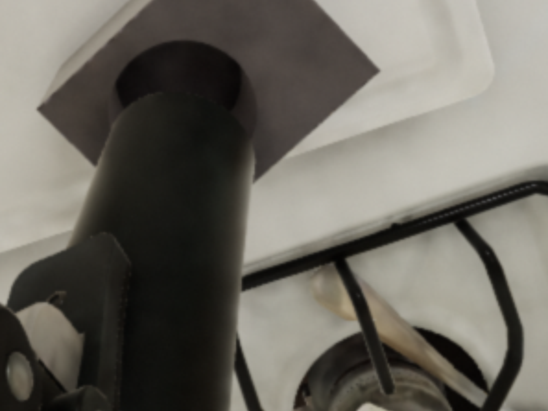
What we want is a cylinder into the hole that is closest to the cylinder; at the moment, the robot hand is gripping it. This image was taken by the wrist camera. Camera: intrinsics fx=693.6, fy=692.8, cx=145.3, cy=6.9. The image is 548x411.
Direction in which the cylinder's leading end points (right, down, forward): [0.19, -0.40, 0.90]
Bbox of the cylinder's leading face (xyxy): [108, 90, 254, 213]
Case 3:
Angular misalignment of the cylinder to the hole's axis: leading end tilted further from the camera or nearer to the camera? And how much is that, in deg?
Nearer, 14°
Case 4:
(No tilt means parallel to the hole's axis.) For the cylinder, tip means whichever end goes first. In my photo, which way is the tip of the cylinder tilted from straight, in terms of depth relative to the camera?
Toward the camera
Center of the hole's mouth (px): [182, 113]
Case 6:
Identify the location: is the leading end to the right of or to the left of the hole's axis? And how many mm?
Left, 2.0 mm
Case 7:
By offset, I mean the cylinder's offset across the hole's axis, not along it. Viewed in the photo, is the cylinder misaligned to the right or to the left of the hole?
Left
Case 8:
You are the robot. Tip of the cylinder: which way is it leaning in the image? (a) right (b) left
a
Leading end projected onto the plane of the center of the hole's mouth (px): [178, 136]
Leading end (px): [180, 154]
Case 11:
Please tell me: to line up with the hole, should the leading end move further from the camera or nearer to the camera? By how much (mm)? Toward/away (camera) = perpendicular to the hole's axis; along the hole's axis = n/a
Nearer, 7.0 mm
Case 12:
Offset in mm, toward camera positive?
-7.0 mm
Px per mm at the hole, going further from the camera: 3.2
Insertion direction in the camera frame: [0.01, -0.16, 0.99]
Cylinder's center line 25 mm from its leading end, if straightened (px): [184, 192]
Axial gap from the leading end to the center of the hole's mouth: 15.0 mm
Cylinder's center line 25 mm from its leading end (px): [165, 214]
